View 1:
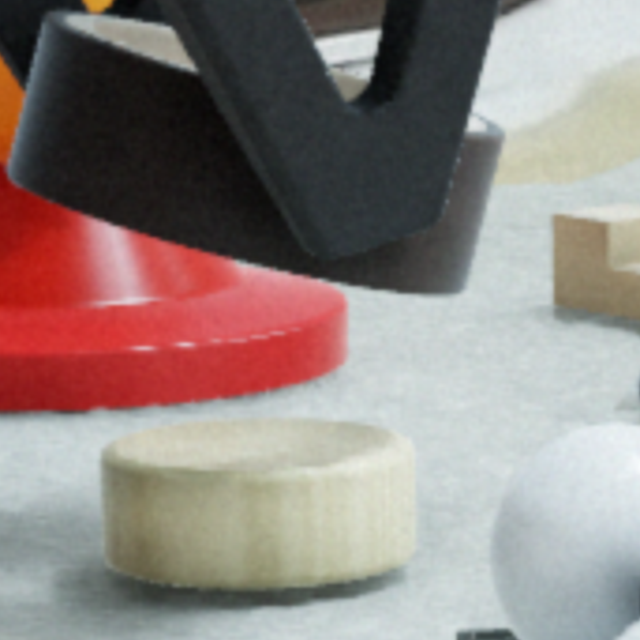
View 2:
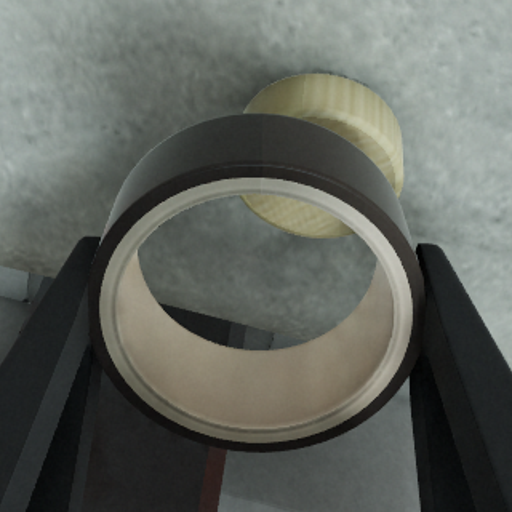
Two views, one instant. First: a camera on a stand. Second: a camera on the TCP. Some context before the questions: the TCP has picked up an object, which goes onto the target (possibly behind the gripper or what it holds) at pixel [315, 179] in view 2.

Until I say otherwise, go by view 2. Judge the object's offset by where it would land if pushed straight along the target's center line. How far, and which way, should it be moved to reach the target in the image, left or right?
8.6 mm right
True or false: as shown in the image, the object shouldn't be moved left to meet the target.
True
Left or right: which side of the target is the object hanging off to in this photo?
left
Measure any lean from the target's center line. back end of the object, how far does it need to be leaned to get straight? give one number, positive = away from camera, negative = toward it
+15°
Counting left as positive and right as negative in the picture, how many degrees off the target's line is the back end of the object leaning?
-5°
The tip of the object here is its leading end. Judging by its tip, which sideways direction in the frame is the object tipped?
Left
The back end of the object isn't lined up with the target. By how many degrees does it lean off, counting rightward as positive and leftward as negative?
+5°
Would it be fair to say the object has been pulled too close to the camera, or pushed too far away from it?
pulled
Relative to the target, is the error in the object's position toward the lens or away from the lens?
Toward the lens
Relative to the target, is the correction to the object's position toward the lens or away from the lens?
Away from the lens
